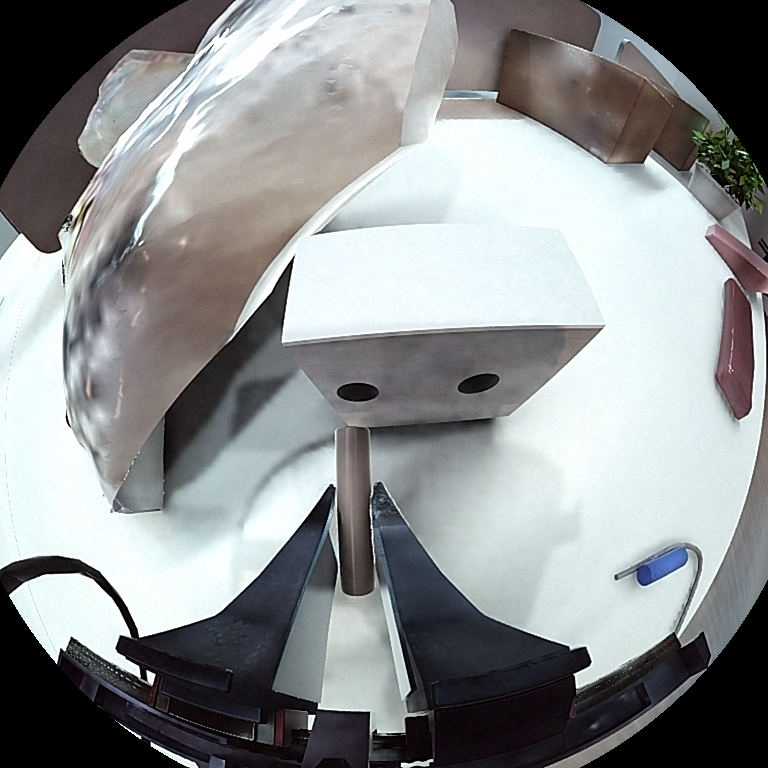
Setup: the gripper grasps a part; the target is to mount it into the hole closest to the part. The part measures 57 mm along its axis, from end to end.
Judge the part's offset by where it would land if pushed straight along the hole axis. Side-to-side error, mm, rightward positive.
-2 mm
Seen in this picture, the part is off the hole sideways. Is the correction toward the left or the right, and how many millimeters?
Toward the right, 2 mm
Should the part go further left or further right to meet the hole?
right
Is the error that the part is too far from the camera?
Yes
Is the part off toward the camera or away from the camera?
away from the camera
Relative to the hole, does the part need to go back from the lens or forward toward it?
Forward toward the lens, 11 mm.
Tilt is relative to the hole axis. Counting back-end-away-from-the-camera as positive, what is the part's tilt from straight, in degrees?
4 degrees
